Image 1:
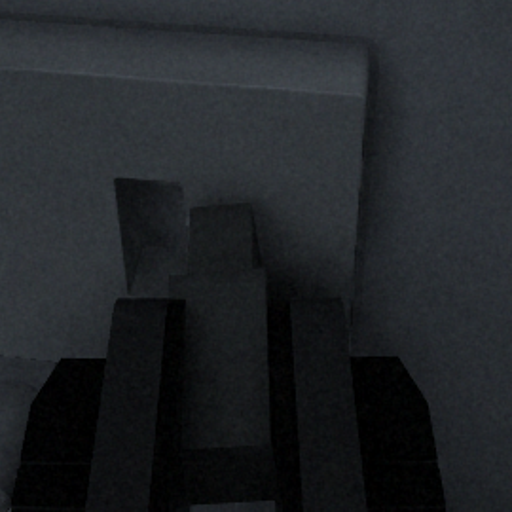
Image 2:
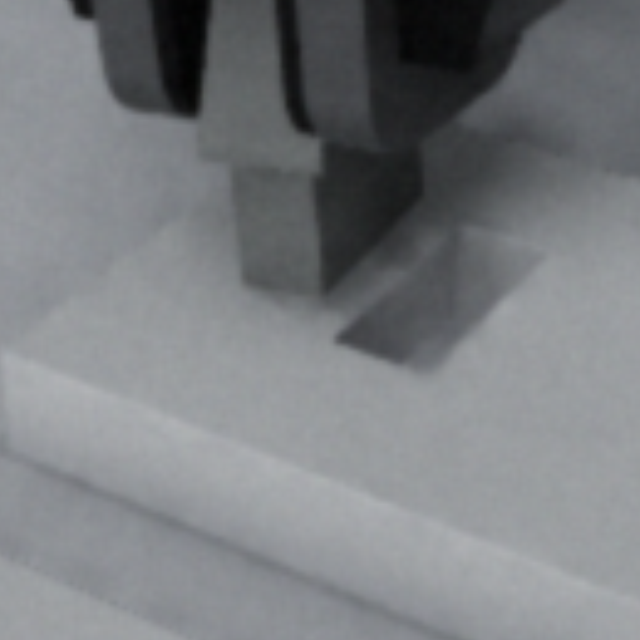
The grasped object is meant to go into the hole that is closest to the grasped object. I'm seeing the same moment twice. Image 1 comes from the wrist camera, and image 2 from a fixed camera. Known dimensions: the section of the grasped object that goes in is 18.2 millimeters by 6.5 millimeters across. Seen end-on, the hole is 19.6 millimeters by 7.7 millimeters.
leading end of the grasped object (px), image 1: (232, 261)
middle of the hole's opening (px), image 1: (153, 244)
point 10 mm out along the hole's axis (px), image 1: (134, 313)
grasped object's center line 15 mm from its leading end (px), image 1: (230, 377)
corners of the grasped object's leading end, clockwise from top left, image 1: (190, 207), (251, 202), (270, 311), (214, 315)
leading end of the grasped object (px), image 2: (336, 239)
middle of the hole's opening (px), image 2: (445, 293)
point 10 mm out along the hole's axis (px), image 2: (453, 173)
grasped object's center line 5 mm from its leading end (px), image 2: (331, 177)
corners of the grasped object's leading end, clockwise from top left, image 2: (242, 286), (348, 185), (424, 195), (323, 298)
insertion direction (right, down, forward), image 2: [-0.03, 0.80, 0.60]
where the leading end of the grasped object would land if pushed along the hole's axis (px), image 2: (335, 257)
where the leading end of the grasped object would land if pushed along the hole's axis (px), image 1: (234, 251)

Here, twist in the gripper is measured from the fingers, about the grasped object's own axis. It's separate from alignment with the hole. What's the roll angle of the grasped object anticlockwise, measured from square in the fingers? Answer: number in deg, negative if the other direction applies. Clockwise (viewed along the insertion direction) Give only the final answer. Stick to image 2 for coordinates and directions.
6

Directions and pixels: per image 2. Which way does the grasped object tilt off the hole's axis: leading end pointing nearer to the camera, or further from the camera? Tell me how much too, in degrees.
nearer, 5 degrees

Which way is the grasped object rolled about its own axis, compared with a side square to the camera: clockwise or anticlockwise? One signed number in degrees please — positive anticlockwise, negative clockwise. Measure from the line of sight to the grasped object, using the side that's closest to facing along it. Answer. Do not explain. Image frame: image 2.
-27

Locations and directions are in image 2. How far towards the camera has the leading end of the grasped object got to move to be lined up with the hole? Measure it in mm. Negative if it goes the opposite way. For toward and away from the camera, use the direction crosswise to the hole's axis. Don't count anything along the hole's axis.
4.2

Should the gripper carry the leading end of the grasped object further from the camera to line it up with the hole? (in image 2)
no

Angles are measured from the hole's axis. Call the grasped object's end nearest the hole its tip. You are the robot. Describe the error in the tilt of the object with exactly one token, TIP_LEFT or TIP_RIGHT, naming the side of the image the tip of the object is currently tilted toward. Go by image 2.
TIP_RIGHT

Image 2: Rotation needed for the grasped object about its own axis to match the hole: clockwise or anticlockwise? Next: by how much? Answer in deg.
clockwise, 6 degrees

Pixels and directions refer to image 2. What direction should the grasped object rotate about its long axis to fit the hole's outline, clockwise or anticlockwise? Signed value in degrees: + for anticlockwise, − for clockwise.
-6
